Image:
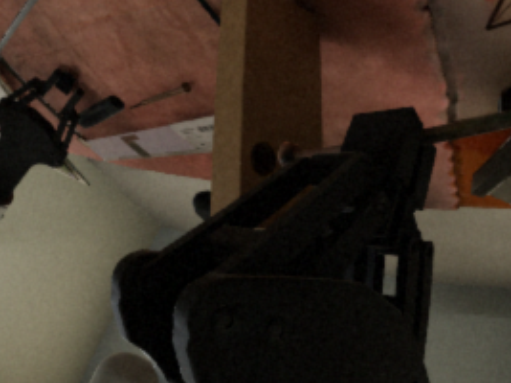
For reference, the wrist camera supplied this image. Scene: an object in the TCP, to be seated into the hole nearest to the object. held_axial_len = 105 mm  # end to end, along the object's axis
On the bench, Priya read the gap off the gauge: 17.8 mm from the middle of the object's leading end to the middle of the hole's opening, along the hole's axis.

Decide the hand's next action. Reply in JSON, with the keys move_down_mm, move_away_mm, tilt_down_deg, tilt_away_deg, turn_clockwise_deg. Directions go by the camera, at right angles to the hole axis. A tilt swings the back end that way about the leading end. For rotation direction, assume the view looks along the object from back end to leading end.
{"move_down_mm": -0.3, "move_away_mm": 7.7, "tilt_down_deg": 1, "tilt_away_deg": -5, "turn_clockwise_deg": 0}
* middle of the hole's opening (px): [263, 158]
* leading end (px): [284, 157]
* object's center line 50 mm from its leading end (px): [433, 129]
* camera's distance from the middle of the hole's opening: 15.0 cm
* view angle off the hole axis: 44°
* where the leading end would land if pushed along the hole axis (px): [248, 161]
